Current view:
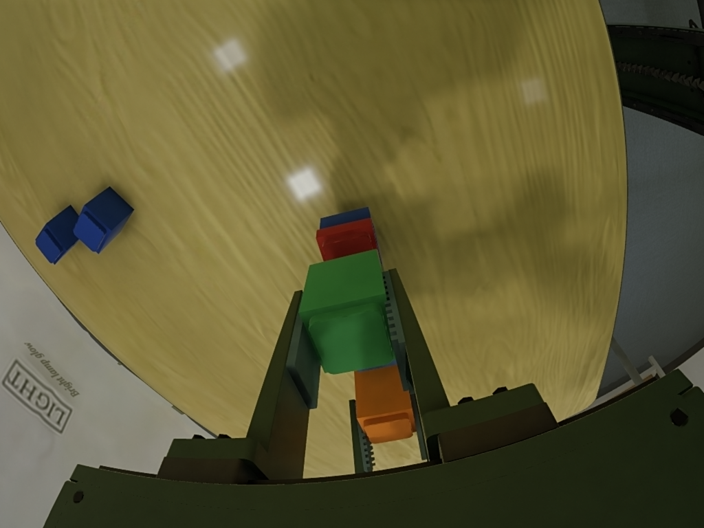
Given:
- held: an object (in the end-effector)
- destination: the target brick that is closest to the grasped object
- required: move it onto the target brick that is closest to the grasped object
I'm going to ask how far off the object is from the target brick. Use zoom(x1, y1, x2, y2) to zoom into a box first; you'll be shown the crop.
zoom(190, 130, 450, 390)
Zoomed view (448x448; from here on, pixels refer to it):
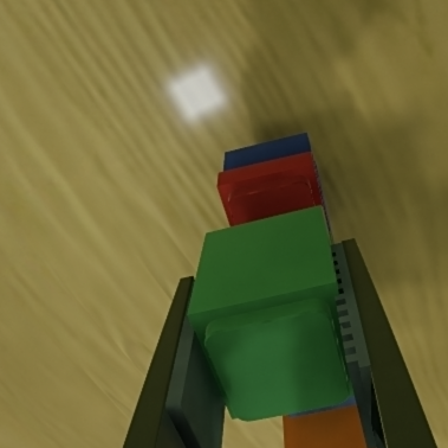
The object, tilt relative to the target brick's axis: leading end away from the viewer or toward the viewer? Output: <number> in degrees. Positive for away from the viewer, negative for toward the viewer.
7
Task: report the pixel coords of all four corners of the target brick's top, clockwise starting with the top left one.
[225, 198], [308, 179], [324, 248], [247, 264]
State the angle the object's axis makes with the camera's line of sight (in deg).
30
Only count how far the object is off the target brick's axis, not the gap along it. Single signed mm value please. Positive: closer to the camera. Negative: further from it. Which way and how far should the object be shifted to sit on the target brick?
-4.8
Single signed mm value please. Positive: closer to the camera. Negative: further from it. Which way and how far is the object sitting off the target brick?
4.8
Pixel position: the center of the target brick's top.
[276, 224]
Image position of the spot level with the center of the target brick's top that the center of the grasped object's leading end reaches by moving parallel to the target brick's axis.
[274, 211]
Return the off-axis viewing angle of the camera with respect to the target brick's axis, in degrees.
33
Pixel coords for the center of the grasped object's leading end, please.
[278, 269]
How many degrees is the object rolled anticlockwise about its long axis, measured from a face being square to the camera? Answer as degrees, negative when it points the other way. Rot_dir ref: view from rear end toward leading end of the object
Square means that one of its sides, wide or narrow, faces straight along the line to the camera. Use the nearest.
14
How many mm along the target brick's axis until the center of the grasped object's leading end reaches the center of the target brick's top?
30.3 mm
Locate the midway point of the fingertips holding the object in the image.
[278, 300]
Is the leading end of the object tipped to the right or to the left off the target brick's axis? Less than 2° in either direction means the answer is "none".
none
